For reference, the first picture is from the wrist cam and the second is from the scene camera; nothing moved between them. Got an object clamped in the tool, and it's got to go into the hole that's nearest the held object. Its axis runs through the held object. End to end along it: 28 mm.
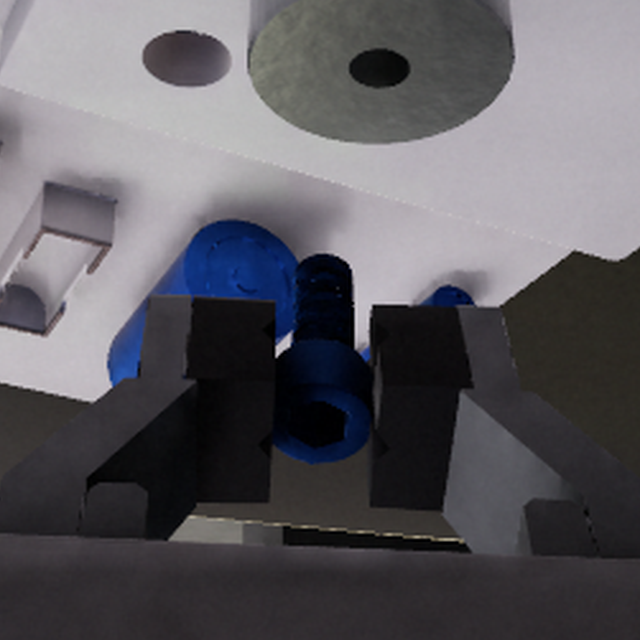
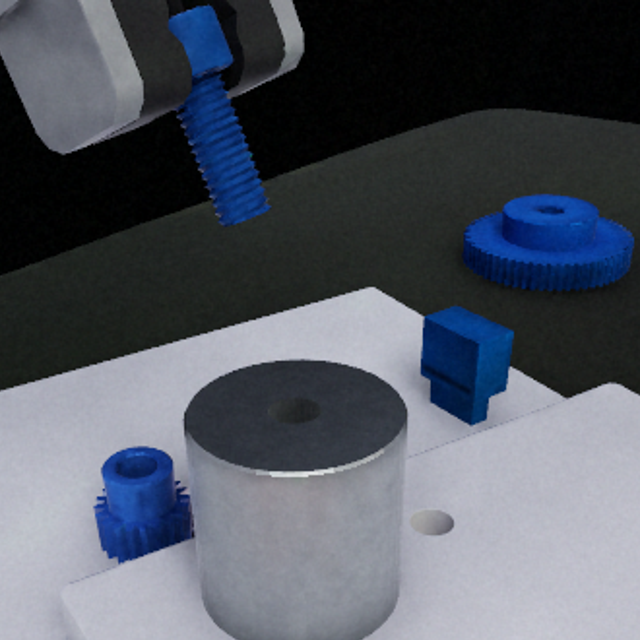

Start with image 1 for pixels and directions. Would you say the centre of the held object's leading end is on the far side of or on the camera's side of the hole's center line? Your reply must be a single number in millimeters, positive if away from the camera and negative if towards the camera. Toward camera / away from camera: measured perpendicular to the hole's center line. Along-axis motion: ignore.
-2.6

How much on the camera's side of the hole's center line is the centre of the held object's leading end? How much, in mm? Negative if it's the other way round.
2.6

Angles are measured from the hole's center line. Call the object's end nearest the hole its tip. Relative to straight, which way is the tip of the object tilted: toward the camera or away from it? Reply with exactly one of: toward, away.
away

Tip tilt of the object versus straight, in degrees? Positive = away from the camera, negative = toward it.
+23°
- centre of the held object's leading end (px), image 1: (322, 275)
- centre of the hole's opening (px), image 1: (379, 68)
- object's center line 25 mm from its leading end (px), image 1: (319, 406)
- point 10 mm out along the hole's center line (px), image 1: (380, 124)
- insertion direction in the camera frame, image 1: [0.04, -0.84, 0.53]
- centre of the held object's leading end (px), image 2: (246, 218)
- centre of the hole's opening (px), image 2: (294, 410)
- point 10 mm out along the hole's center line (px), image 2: (293, 358)
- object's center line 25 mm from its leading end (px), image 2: (177, 45)
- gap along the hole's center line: 36.1 mm
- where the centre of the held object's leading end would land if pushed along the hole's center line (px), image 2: (257, 428)
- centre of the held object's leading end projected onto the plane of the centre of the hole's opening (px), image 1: (324, 58)

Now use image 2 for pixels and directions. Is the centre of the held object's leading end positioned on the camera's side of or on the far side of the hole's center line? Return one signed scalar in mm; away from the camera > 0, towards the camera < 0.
-5.3
